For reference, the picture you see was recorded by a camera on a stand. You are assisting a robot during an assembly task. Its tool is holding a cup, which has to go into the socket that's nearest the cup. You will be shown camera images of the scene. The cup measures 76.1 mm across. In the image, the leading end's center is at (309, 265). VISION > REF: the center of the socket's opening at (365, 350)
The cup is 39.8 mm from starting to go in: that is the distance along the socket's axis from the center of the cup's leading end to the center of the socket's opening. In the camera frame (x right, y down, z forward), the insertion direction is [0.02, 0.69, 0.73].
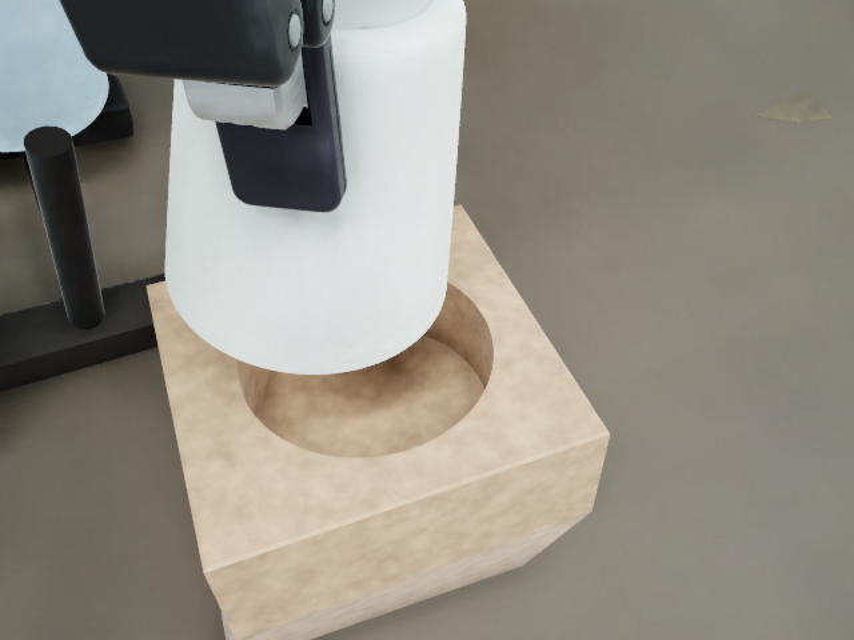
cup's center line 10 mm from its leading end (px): (311, 239)
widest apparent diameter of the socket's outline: 256 px
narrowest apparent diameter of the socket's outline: 192 px
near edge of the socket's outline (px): (383, 455)
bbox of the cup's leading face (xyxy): [165, 178, 446, 375]
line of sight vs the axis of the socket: 42°
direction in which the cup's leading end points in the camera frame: [-0.15, 0.66, 0.73]
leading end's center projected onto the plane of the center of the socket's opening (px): (326, 359)

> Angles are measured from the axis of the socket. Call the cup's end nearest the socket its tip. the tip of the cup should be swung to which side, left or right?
right

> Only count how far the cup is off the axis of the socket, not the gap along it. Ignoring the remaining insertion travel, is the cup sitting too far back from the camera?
No.

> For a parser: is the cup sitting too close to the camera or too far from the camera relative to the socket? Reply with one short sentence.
It is too close to the camera.

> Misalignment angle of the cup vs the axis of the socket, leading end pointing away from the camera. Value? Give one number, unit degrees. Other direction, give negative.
+3

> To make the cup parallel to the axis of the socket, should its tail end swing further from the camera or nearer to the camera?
further
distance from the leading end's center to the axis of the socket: 13 mm
